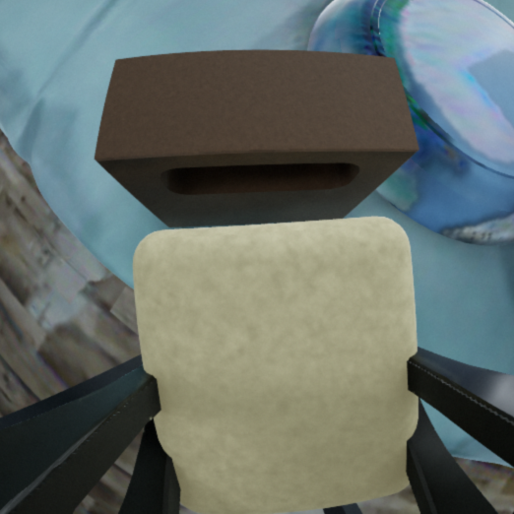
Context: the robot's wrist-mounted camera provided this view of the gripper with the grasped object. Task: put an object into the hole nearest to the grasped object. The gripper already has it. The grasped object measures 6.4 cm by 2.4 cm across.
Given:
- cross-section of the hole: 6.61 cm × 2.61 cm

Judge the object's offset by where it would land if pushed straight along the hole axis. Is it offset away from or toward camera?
Toward
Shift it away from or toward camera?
Away
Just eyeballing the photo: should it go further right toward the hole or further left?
It should go further left.
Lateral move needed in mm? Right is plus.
-1.7 mm
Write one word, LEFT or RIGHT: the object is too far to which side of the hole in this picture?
RIGHT
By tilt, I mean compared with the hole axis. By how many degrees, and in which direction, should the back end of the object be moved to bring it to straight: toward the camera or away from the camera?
6.0°, toward the camera
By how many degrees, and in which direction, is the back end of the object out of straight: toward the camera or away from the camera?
6.0°, away from the camera
